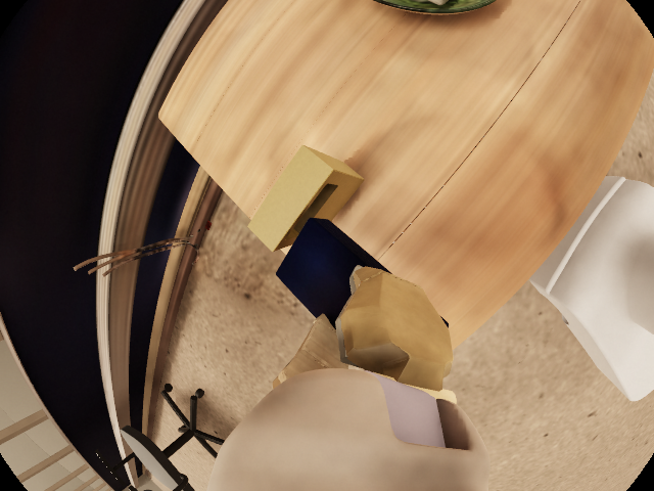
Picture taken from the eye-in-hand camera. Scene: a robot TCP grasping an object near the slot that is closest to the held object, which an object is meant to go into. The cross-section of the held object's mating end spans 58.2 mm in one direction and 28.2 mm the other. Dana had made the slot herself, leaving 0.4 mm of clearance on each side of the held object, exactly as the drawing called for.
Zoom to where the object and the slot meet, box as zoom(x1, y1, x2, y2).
zoom(220, 140, 380, 300)
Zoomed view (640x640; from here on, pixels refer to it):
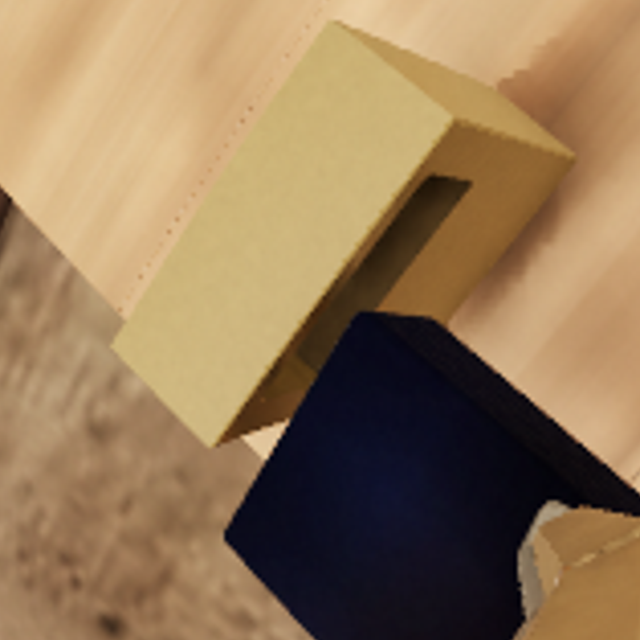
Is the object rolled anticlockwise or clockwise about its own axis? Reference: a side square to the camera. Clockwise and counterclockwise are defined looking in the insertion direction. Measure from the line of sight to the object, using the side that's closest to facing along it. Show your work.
Across its leading end, its midline runs from (257, 528) to (393, 308)
Square to the camera, that would run from (224, 525) to (419, 323)
So it's rolled about 26° anticlockwise
Answer: anticlockwise
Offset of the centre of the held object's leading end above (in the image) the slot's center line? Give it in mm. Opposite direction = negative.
-26.8
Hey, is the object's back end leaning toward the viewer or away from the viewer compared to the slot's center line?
toward
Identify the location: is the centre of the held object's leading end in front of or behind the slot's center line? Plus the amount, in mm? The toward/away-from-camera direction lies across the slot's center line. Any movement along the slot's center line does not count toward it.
Can't tell exactly from this view: probably between 14.0 mm in front and 1.0 mm in front. I'd look again from closer, or from another side.
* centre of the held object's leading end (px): (321, 424)
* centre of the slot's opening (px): (368, 288)
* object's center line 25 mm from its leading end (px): (405, 505)
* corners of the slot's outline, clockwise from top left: (428, 173), (475, 180), (320, 383), (258, 402)
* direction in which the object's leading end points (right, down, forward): [-0.69, -0.62, 0.37]
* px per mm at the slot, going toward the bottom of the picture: 4.8
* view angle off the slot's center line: 74°
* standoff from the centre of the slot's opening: 13.3 mm
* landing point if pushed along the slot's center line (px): (276, 380)
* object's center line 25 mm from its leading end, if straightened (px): (410, 509)
